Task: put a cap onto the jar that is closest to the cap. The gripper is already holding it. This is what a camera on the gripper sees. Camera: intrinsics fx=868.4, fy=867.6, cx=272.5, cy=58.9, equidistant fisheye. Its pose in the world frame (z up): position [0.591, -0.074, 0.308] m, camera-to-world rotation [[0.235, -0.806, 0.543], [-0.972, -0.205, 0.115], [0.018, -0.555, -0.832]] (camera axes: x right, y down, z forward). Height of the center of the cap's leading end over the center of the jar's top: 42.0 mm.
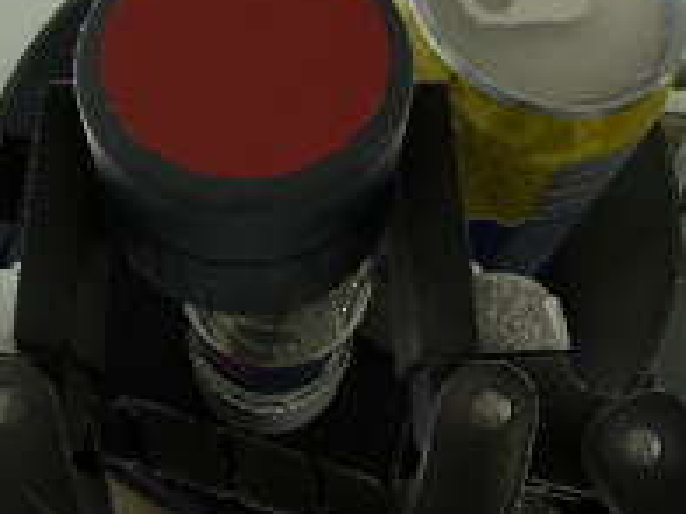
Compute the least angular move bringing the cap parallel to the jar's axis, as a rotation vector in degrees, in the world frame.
[0, 0, 0]
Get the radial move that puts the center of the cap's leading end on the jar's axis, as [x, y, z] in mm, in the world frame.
[5.9, -4.1, 0.0]
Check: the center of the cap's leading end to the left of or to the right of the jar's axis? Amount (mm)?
5 mm left
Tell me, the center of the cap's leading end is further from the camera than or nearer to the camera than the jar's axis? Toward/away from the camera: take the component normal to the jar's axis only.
nearer
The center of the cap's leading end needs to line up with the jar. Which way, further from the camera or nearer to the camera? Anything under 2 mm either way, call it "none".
further
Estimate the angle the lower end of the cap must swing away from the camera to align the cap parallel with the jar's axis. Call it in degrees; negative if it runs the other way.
0
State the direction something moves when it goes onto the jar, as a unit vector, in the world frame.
[0.00, 0.00, -1.00]
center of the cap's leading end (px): x=247, y=176
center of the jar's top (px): x=277, y=248
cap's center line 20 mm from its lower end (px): x=245, y=108
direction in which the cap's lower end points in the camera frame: [-0.01, 0.56, 0.83]
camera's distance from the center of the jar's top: 17.1 cm
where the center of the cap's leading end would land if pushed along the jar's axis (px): x=249, y=271
